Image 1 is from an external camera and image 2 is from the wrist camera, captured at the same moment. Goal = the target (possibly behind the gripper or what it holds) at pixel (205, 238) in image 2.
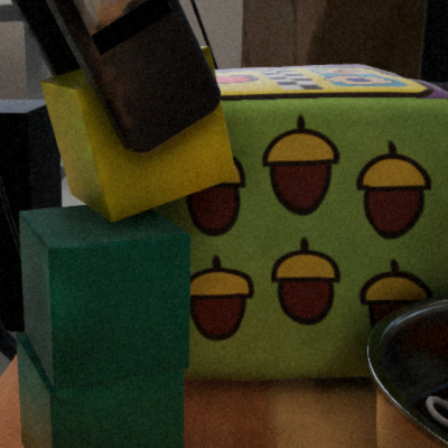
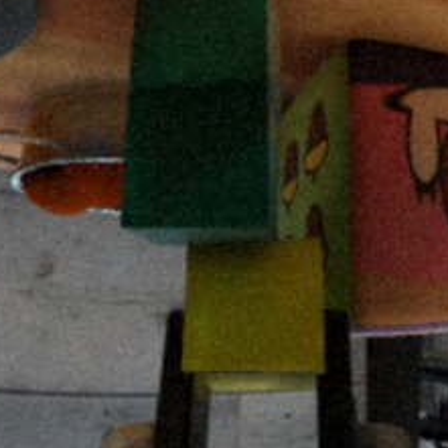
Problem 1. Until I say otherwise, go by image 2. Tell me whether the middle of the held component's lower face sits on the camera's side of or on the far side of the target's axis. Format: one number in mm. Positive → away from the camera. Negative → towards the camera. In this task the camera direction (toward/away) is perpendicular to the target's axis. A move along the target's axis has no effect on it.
14
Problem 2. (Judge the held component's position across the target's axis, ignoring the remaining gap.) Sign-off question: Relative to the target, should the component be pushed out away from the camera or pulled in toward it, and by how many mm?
In toward the camera, 14 mm
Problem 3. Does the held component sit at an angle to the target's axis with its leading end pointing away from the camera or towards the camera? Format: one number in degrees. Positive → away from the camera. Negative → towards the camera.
13
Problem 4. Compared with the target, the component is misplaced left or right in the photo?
Right
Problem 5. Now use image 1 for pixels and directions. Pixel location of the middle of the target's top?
(99, 221)
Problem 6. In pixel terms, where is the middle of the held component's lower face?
(148, 186)
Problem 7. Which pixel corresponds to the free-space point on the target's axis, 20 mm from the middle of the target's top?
(97, 127)
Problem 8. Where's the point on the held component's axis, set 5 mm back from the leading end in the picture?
(143, 165)
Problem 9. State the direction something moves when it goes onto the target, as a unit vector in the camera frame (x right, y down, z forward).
[0.03, 0.97, 0.25]
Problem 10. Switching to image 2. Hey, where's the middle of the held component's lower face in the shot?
(260, 262)
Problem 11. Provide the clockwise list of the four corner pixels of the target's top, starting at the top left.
(119, 227), (270, 227), (278, 246), (156, 246)
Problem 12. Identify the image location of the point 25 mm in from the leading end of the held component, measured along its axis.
(260, 367)
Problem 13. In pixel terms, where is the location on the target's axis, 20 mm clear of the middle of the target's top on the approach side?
(204, 331)
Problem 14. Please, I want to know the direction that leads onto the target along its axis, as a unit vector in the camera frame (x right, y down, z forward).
[0.00, -0.97, 0.26]
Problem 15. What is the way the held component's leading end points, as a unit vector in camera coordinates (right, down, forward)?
[0.00, -0.88, 0.48]
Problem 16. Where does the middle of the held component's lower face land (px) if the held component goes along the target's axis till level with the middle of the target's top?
(260, 246)
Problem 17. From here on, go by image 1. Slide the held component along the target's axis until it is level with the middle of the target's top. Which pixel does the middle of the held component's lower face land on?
(148, 202)
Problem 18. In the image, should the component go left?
Yes
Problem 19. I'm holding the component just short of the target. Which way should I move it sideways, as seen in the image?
Left.
